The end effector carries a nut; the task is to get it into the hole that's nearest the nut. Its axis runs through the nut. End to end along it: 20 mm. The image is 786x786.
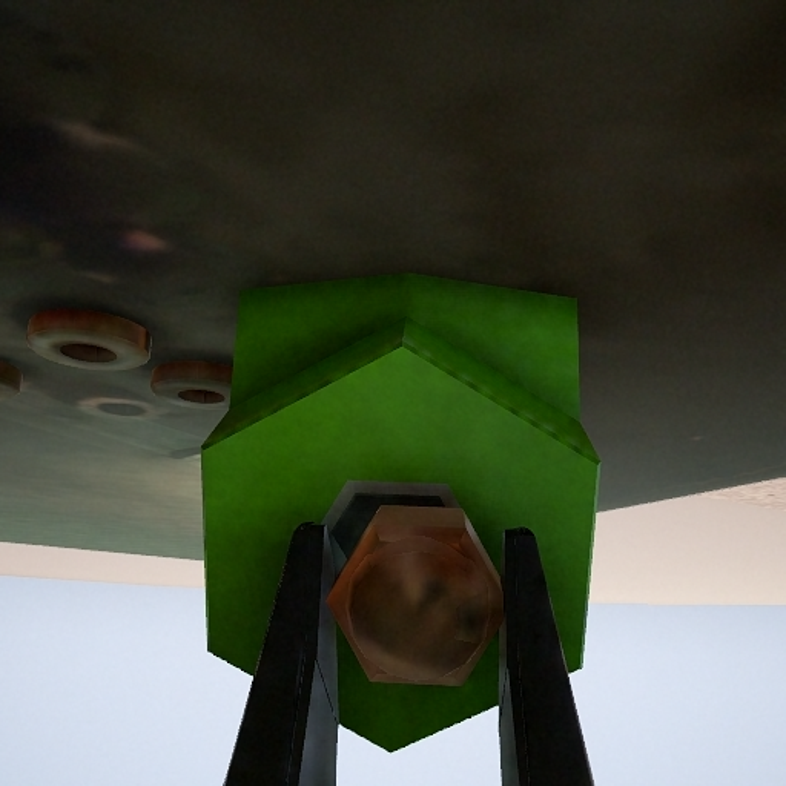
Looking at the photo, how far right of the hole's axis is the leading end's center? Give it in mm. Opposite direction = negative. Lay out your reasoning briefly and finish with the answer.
Leading end at (420, 574), hole at (396, 562)
Gap along the axis ≈ 8.4 mm
Pushed straight in, it lands at (420, 544)
Its miss has a component of 23.7 px right
Scale that way ≈ 7.74 px/mm
Offset = 23.7 / 7.74 = 3.1 mm
=> +3.1

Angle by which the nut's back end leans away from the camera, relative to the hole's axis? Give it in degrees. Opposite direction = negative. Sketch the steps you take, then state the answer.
Leading end at (420, 574)
20 mm back along its center line: (417, 622)
If it were straight, that would be at (417, 665)
The difference has a component of 40.2 px toward the camera
At about 9.07 px/mm, that's 40.2 / 9.07 = 4.4 mm
Its back end leans asin(4.4 / 20) = 13° that way, so its leading end points away from the camera
=> -13

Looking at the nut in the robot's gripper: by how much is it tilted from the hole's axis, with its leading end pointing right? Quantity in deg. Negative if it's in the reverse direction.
+1

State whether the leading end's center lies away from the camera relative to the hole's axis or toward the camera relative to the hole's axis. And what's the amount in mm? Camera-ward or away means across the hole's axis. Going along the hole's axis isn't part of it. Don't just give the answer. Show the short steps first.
Leading end at (420, 574), hole at (396, 562)
Gap along the axis ≈ 8.4 mm
Pushed straight in, it lands at (420, 544)
Its miss has a component of 18.9 px toward the camera
Scale that way ≈ 7.12 px/mm
Offset = 18.9 / 7.12 = 2.7 mm
=> 2.7 mm toward

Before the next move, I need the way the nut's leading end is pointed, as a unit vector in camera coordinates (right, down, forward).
[0.04, -0.04, 1.00]
